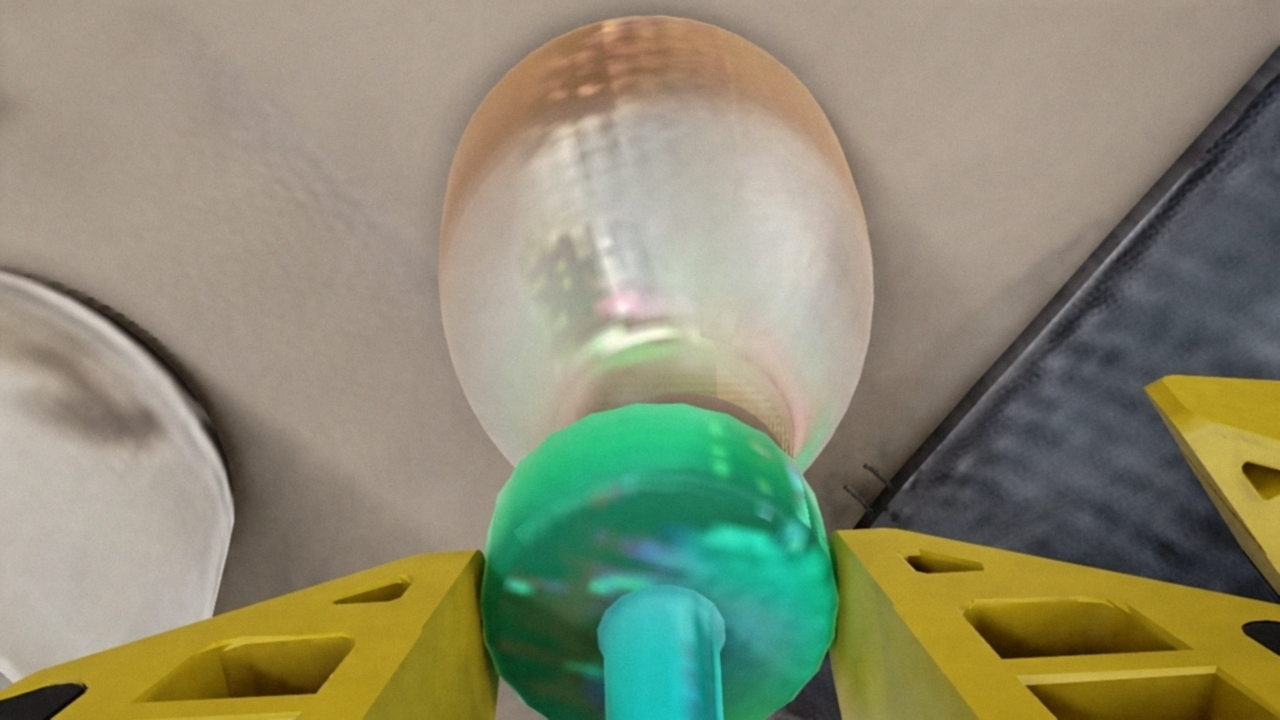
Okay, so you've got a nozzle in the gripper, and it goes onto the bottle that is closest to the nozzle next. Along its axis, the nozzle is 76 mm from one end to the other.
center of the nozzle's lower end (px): (655, 542)
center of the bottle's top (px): (678, 490)
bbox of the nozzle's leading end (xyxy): [488, 399, 820, 667]
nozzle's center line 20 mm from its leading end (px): (665, 695)
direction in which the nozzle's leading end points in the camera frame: [-0.03, -0.46, 0.89]
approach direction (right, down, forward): [-0.03, -0.47, 0.88]
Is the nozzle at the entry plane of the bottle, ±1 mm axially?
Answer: no
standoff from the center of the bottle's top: 12.4 mm
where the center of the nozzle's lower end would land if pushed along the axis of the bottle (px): (649, 471)
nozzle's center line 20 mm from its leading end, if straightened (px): (666, 697)
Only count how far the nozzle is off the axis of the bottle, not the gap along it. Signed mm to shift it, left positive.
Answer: -2.9 mm
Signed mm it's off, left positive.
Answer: 2.9 mm
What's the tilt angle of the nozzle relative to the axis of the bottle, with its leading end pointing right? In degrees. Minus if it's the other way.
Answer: 0
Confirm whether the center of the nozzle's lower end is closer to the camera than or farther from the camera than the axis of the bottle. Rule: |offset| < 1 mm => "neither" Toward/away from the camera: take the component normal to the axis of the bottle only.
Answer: closer
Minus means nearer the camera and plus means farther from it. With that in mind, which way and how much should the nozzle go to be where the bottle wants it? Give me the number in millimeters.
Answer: +2.8 mm
